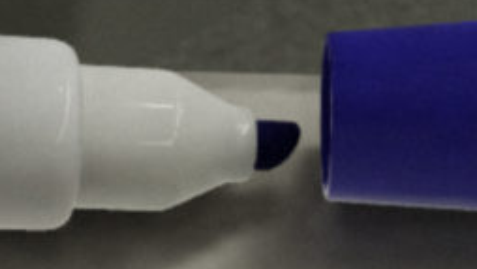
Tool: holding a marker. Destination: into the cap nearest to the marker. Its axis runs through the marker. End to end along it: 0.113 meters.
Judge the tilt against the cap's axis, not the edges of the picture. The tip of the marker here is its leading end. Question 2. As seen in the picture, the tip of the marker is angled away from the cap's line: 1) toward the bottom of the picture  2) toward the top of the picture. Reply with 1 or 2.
1
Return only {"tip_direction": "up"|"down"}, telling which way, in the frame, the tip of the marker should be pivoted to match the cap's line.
{"tip_direction": "up"}
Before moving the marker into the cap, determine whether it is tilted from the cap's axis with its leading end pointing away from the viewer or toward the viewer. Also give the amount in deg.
15° away
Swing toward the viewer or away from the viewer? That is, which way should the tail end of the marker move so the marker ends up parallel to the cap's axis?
away
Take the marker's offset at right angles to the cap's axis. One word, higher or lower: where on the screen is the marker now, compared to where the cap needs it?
lower
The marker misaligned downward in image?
Yes
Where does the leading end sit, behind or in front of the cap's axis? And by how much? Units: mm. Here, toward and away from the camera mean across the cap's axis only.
Unclear from this view: probably between 5.0 mm in front and 6.0 mm behind. I'd look again from closer, or from another side.
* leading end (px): (297, 138)
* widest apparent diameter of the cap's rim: 146 px
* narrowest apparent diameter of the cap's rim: 10 px
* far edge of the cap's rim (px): (321, 117)
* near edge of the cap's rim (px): (331, 116)
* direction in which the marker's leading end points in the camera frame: [0.98, 0.02, 0.22]
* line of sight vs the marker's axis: 72°
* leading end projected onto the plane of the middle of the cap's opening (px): (324, 137)
